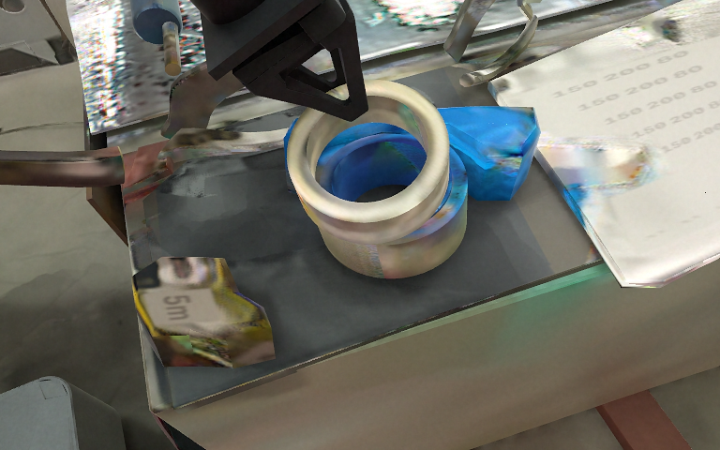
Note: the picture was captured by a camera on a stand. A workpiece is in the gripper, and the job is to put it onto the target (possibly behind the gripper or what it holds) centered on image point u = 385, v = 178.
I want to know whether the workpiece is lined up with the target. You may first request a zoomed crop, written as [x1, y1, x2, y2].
[230, 0, 550, 320]
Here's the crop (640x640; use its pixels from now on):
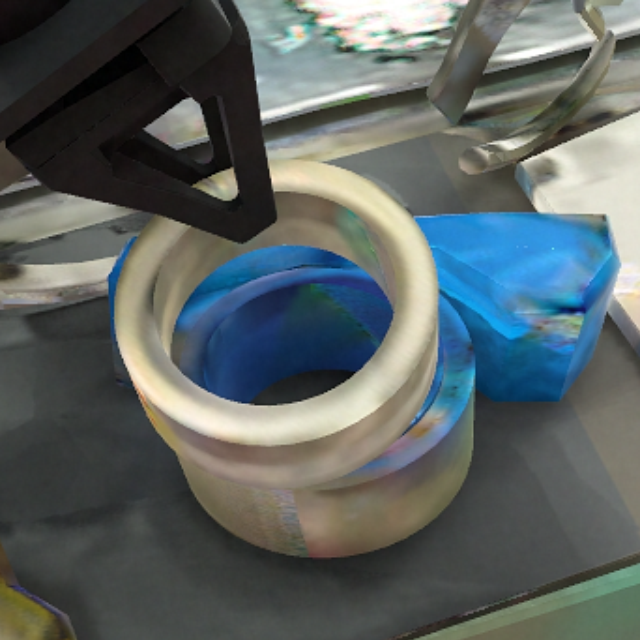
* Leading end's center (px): [283, 343]
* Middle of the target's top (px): [311, 358]
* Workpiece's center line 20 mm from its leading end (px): [275, 308]
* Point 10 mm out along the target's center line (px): [310, 339]
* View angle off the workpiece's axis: 32°
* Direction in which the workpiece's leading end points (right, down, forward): [0.13, 0.43, 0.89]
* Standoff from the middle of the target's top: 23.5 mm
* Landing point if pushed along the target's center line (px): [287, 386]
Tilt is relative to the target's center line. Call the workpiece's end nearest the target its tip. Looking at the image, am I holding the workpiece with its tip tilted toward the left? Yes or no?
No
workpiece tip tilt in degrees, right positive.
4
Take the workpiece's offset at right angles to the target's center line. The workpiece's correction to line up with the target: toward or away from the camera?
Away
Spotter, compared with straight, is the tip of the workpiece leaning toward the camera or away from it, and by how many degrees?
Away from the camera, 6°
